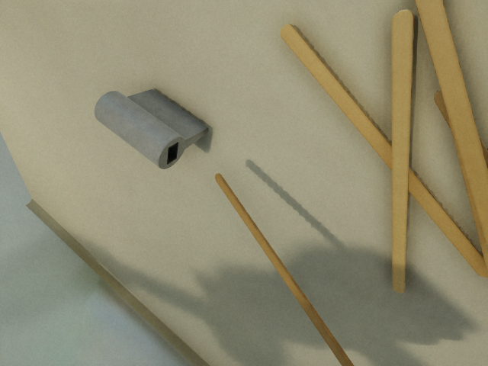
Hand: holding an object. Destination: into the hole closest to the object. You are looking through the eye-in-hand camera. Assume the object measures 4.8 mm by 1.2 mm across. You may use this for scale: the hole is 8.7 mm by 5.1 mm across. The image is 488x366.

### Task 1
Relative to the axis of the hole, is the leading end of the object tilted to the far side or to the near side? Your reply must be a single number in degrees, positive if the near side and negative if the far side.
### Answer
-6

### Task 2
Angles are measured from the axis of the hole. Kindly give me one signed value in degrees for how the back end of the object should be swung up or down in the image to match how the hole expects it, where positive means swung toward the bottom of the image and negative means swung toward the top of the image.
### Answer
-18°

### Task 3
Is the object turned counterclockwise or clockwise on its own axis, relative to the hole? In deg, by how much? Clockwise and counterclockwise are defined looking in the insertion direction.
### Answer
Can't tell exactly from this view: probably between 7° clockwise and 34° counterclockwise. A closer look or another angle would help.

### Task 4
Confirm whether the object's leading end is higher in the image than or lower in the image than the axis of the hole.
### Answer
Higher

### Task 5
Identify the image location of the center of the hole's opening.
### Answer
[172, 153]

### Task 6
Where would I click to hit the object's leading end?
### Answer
[216, 174]

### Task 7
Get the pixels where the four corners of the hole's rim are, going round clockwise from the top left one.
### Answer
[169, 148], [177, 143], [175, 157], [167, 162]

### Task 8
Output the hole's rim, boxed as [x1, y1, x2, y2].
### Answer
[167, 143, 177, 162]

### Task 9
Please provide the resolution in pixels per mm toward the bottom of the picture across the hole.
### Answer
2.3

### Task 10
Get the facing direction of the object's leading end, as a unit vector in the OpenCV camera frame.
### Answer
[-0.55, -0.77, 0.32]

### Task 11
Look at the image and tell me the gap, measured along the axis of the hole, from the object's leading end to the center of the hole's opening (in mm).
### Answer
22.1

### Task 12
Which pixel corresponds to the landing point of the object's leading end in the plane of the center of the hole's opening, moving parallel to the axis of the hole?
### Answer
[177, 146]
